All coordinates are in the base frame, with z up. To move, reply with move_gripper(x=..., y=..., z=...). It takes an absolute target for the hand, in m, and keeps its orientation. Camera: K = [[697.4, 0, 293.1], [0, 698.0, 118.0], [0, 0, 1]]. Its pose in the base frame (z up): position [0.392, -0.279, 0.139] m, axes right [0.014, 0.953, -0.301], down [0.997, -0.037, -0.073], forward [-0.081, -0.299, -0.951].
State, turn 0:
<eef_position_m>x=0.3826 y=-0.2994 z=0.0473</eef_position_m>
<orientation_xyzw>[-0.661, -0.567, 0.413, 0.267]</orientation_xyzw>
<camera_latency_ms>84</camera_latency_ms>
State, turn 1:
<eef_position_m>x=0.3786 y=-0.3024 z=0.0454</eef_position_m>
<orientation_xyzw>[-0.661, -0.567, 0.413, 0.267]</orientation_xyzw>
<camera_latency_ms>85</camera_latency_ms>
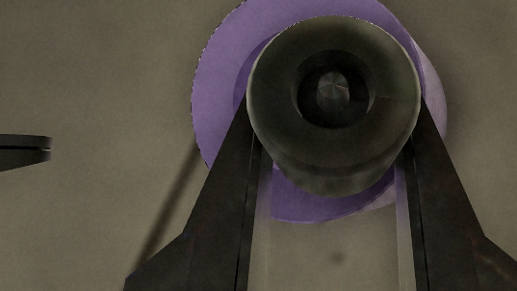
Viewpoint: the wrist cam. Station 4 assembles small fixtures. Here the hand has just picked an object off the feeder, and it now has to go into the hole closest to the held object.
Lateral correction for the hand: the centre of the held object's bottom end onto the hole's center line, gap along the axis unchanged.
move_gripper(x=0.3719, y=-0.3098, z=0.0454)
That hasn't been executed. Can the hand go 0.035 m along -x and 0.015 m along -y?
move_gripper(x=0.3436, y=-0.3174, z=0.0454)
